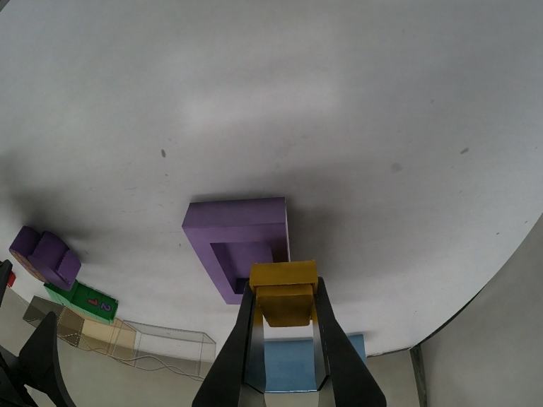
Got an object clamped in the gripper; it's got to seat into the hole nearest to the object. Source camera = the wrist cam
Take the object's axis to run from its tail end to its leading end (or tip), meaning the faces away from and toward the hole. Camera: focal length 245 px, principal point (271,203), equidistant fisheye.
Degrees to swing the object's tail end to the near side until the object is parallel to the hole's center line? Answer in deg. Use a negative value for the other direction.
3
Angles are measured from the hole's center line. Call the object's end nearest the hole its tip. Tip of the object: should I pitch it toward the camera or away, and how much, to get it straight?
Away, 3°
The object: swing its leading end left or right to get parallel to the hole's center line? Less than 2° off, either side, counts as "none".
none
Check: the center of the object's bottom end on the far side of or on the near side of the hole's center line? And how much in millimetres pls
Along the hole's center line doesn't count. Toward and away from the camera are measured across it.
near side, 5.8 mm
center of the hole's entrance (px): (249,272)
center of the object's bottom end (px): (286,277)
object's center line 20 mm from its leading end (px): (287,307)
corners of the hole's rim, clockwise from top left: (209,242), (269,241), (278,293), (234,294)
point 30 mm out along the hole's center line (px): (245,316)
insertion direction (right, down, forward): [0.02, -0.69, 0.73]
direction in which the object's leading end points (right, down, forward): [0.01, -0.72, 0.69]
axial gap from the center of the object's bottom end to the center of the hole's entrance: 5.4 mm
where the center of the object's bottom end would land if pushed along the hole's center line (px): (286,269)
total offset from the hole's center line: 24.1 mm
